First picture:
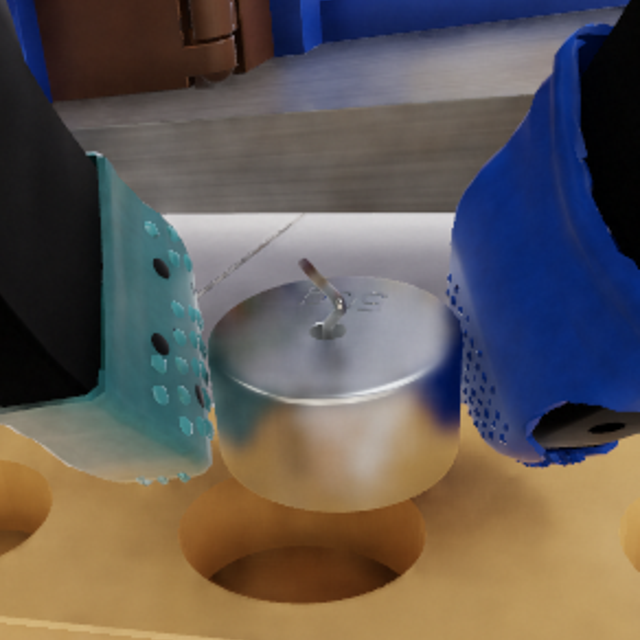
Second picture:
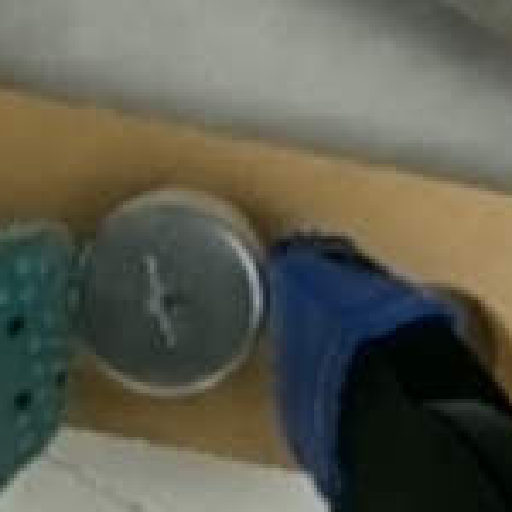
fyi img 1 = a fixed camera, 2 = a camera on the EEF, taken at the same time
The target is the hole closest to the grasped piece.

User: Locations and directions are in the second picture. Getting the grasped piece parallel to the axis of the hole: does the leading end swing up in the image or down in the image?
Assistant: down

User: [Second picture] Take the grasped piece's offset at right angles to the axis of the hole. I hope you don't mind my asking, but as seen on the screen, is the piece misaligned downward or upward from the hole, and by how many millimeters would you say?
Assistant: Upward, 6.2 mm

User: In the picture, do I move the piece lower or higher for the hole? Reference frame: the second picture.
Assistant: Move it lower in the picture.
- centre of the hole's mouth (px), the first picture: [296, 527]
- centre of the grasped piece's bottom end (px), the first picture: [334, 442]
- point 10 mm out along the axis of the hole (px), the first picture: [288, 451]
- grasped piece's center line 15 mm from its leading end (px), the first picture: [327, 328]
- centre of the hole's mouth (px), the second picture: [148, 313]
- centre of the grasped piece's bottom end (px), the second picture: [179, 275]
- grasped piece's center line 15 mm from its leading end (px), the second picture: [166, 301]
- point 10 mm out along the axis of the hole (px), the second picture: [138, 323]
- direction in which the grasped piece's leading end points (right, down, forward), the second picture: [-0.01, -0.15, 0.99]
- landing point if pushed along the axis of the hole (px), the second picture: [183, 271]
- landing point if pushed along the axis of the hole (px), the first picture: [337, 492]

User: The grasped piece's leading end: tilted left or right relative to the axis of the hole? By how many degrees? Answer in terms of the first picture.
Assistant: 0°

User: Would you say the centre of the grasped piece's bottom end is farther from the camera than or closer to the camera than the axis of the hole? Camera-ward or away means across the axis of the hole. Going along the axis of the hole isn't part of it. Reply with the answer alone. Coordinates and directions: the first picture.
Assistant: farther

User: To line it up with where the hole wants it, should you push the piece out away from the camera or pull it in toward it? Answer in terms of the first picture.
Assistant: Pull in
